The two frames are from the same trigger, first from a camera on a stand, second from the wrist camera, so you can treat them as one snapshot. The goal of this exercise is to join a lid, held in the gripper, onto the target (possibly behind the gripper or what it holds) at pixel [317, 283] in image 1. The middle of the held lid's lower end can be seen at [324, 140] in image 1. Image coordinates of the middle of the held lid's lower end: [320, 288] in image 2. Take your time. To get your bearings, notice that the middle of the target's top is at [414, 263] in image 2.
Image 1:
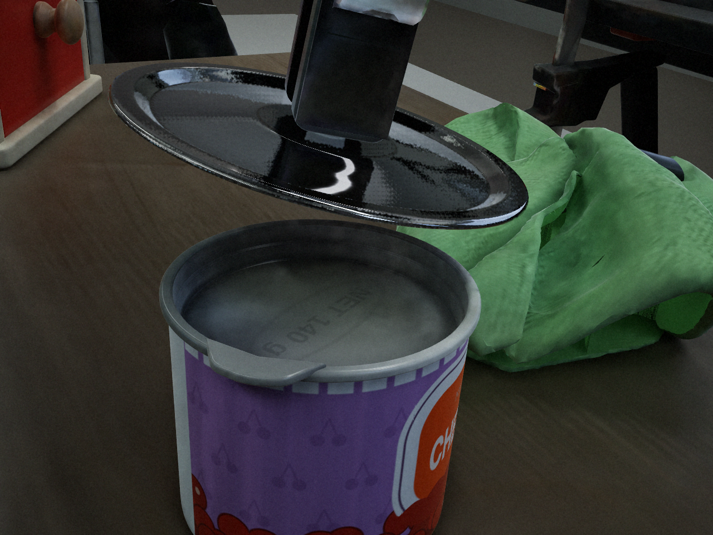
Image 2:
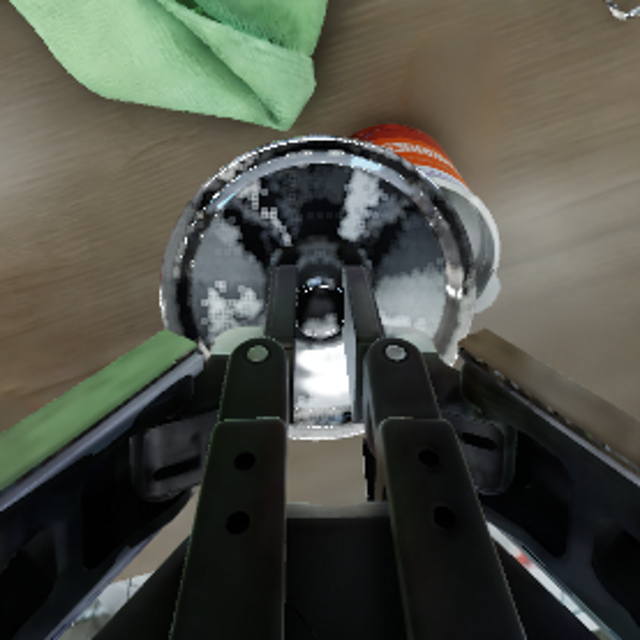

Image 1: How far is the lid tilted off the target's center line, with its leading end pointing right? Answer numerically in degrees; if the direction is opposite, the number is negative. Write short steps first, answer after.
Leading end at [324, 140]
10 mm back along its center line: [335, 99]
If it were straight, that would be at [326, 98]
The difference has a component of 9.0 px right
At about 4.36 px/mm, that's 9.0 / 4.36 = 2.1 mm
Its rear end leans asin(2.1 / 10) = 12° that way, so its leading end points left
So: -12
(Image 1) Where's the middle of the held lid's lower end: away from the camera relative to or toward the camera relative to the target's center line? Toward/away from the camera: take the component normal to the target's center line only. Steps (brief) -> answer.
Image 1: leading end at [324, 140], target at [317, 283]
Image 2: leading end at [320, 288], target at [414, 263]
Let g be the gap along the axis, d the offset away from image 1's camera, and s the offset to the right in image 1
s ≈ 0.2 mm
In image 1 it looks 33.7 mm out along the axis: 0.88 g + 0.48 d = 33.7
In image 2 it looks -30.6 mm across the axis (right is positive): -0.88 d + 0.47 s = -30.6
Solving: g = 19.3 mm, d = 34.9 mm
So: away
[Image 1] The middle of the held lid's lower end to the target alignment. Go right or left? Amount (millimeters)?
left, 0.2 mm
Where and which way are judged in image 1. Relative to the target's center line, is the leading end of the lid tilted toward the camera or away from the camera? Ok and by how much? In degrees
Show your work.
Leading end at [324, 140]
10 mm back along its center line: [335, 99]
If it were straight, that would be at [326, 98]
The difference has a component of 0.4 px away from the camera
At about 1.16 px/mm, that's 0.4 / 1.16 = 0.3 mm
Its rear end leans asin(0.3 / 10) = 2° that way, so its leading end points toward the camera
So: toward, 2 deg
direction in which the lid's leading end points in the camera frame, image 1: [-0.26, 0.88, 0.40]
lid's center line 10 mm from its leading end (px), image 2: [320, 305]
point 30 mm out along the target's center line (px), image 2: [435, 327]
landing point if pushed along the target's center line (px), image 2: [319, 250]
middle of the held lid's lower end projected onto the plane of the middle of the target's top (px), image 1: [321, 216]
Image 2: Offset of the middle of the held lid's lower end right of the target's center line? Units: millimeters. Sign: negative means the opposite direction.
-32.7
